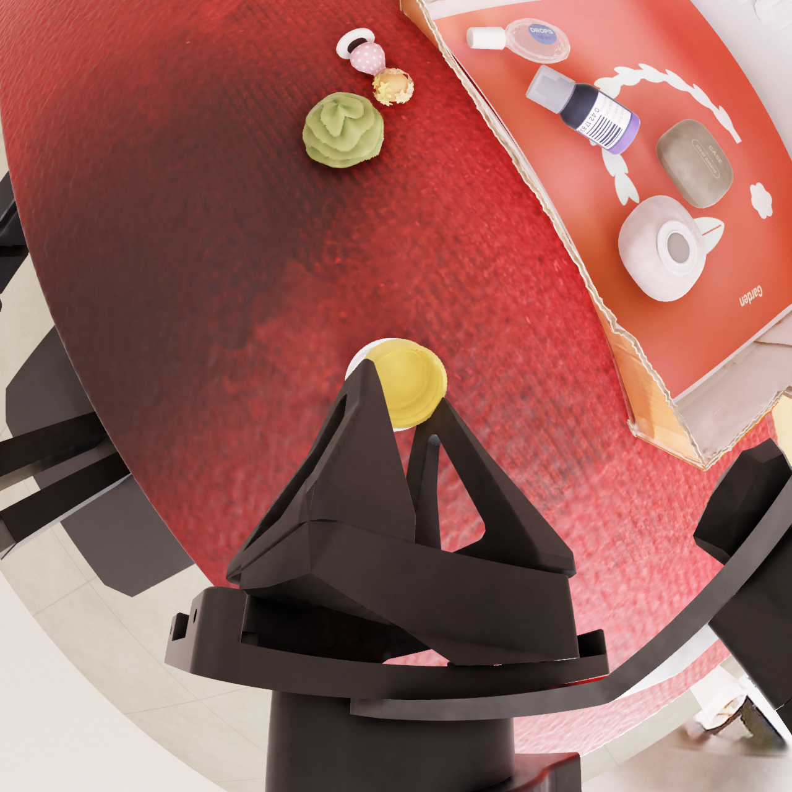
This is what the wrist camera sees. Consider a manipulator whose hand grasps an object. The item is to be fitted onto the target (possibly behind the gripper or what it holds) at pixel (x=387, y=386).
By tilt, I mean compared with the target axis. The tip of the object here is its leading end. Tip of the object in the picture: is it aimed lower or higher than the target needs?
higher

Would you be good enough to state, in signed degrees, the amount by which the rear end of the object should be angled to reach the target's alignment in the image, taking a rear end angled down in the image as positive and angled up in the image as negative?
-14°

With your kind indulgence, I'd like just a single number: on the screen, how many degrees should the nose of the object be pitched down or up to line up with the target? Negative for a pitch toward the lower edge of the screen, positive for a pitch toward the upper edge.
-14°

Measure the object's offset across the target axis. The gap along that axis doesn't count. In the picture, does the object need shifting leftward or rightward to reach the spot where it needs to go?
It needs shifting leftward.

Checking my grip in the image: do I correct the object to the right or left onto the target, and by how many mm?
Left, 3.1 mm

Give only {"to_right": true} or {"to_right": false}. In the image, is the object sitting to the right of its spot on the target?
{"to_right": true}

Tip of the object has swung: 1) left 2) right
1

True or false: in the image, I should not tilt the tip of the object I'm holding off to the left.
True

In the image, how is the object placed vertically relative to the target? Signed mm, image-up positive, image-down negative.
+5.5 mm

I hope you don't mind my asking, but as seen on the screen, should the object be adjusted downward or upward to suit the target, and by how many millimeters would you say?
Downward, 5.5 mm

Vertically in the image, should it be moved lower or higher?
Lower
